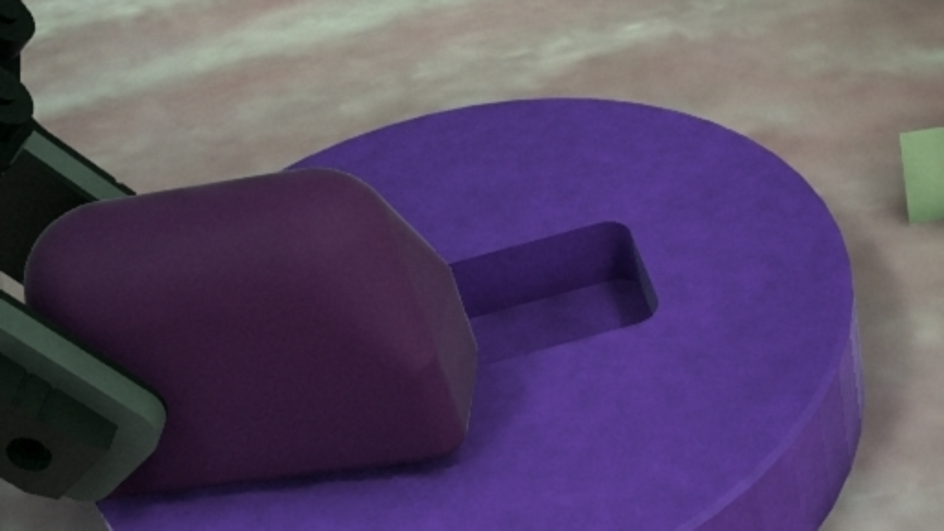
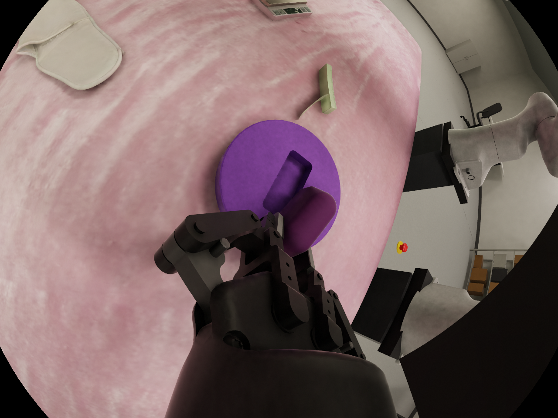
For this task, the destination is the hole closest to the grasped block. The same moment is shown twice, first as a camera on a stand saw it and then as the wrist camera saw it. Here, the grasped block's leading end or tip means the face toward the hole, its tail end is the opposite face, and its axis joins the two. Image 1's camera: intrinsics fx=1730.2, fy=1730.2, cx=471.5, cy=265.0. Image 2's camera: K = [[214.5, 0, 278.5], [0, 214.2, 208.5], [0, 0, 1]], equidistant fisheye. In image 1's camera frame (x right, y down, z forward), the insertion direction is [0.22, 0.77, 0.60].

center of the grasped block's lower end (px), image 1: [278, 421]
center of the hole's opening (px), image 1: [453, 315]
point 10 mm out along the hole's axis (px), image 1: [439, 269]
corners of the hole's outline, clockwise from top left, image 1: [259, 315], [624, 215], [664, 316], [268, 424]
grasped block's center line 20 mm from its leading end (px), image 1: [235, 324]
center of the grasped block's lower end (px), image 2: [290, 221]
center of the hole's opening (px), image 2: [289, 183]
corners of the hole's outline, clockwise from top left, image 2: [291, 148], [313, 165], [286, 222], [260, 205]
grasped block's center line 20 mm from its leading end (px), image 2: [302, 221]
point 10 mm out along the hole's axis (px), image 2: [295, 181]
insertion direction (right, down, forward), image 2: [-0.45, 0.06, 0.89]
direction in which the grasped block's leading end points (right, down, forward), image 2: [-0.41, 0.05, 0.91]
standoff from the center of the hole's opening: 2.1 mm
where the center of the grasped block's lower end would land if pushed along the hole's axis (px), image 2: [289, 221]
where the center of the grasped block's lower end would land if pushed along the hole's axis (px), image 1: [282, 431]
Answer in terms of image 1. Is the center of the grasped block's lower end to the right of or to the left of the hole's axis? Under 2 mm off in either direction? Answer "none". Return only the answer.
left
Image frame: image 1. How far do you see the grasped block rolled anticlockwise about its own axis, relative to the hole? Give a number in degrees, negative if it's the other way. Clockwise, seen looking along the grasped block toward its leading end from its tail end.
-14.4
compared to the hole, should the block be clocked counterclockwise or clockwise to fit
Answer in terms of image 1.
counterclockwise
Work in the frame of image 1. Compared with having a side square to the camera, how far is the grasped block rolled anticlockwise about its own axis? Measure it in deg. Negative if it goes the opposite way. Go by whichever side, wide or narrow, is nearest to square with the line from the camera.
-26.2
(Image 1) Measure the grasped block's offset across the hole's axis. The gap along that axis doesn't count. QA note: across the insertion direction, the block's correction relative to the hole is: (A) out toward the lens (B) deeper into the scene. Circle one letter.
B
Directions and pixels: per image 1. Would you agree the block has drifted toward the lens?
Yes
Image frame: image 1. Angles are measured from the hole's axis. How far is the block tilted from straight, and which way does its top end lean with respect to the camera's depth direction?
2.5 degrees, top end away from the camera
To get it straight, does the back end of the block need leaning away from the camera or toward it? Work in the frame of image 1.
Toward the camera
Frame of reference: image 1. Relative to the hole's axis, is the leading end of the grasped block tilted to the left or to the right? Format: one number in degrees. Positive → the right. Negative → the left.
+1.8
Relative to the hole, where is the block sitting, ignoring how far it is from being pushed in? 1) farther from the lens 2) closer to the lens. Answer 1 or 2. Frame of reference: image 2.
2
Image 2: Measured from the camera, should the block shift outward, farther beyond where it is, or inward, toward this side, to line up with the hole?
Outward
